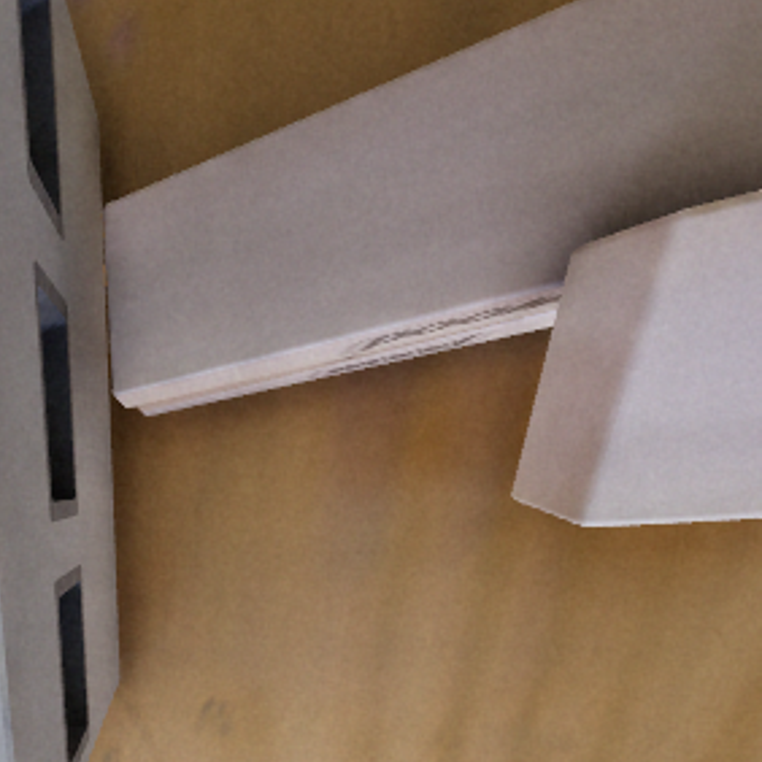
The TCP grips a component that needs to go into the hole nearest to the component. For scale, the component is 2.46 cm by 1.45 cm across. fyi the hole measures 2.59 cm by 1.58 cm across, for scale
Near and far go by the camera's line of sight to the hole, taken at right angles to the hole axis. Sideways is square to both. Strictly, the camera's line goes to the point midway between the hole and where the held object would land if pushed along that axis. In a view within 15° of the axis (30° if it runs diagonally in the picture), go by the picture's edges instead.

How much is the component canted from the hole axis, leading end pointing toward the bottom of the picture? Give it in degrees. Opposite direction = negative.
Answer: -2
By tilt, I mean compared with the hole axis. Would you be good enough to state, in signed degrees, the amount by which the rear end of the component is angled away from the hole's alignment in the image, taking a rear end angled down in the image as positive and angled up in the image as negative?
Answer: +2°
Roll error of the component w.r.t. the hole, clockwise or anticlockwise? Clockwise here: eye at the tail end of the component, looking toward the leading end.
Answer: Anticlockwise
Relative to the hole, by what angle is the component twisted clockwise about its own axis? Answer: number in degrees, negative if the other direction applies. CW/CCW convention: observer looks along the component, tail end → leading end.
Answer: -9
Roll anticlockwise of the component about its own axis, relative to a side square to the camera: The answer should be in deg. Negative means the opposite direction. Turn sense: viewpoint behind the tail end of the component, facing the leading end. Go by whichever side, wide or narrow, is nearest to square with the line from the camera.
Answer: 5
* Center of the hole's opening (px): (59, 406)
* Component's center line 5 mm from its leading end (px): (659, 372)
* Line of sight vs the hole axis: 78 deg
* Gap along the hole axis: 47.7 mm
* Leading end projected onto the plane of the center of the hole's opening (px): (63, 470)
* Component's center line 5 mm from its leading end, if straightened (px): (659, 371)
